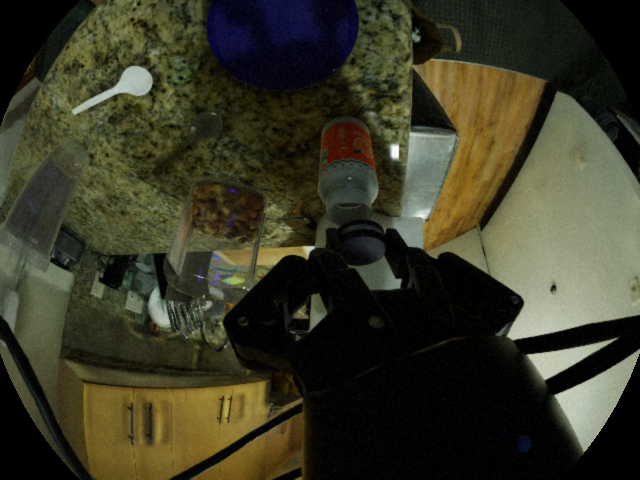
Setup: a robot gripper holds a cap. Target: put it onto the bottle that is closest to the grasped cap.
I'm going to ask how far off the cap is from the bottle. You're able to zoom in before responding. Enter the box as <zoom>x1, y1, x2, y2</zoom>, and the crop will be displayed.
<zoom>290, 180, 400, 290</zoom>
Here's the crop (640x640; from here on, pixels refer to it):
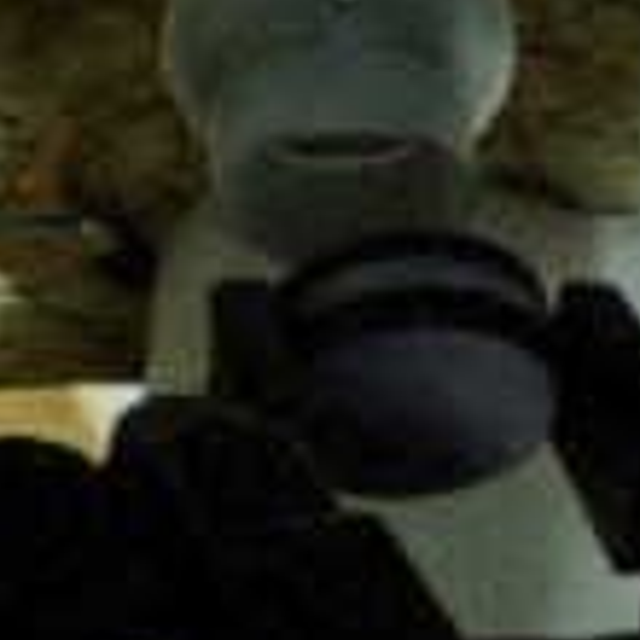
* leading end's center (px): (402, 331)
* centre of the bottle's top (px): (343, 203)
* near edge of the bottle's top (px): (337, 119)
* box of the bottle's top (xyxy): [207, 119, 478, 274]
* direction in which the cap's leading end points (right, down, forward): [0.01, -0.77, 0.64]
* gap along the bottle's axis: 14.3 mm
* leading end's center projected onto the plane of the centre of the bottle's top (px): (398, 240)
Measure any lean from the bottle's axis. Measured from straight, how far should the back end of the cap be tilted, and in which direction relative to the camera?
11°, away from the camera
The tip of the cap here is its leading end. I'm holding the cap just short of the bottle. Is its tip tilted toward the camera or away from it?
Away from the camera.
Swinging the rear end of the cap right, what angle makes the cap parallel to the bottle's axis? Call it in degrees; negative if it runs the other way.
-4
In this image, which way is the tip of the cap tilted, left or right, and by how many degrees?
Left, 4 degrees
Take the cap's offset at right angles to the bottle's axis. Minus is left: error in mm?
7.2 mm
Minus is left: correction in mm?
-7.2 mm
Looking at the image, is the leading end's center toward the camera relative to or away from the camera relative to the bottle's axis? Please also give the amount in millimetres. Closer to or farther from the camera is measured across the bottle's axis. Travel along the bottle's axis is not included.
9.6 mm away
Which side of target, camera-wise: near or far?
Far.
